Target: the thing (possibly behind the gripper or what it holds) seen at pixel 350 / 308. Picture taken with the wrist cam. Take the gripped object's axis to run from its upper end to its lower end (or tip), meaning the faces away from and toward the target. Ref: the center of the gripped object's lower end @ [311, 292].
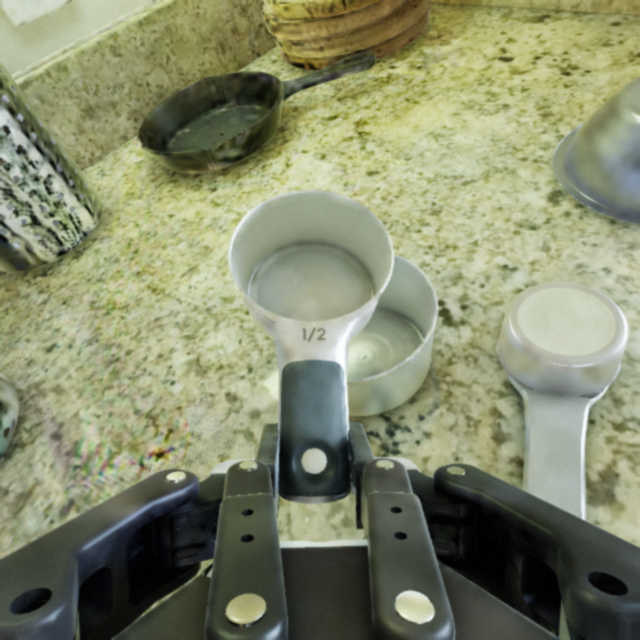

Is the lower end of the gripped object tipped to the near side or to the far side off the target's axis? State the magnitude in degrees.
far side, 13 degrees

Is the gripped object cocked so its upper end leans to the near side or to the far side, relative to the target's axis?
near side

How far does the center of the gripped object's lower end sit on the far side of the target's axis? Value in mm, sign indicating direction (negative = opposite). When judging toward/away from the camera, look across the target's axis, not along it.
8

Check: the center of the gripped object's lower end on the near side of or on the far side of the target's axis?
far side

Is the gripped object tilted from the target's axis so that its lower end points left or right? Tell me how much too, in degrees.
left, 11 degrees

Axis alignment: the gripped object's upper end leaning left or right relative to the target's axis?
right
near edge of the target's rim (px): [374, 375]
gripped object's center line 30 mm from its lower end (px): [311, 257]
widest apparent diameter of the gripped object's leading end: 129 px
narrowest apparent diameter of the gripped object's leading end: 110 px
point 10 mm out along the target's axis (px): [346, 296]
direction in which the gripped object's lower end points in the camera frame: [-0.02, 0.48, 0.88]
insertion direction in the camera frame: [0.23, 0.61, 0.76]
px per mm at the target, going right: 1.9
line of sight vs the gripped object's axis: 32 degrees
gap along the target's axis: 12 mm
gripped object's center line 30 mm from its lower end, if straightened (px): [295, 249]
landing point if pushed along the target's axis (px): [316, 307]
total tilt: 17 degrees
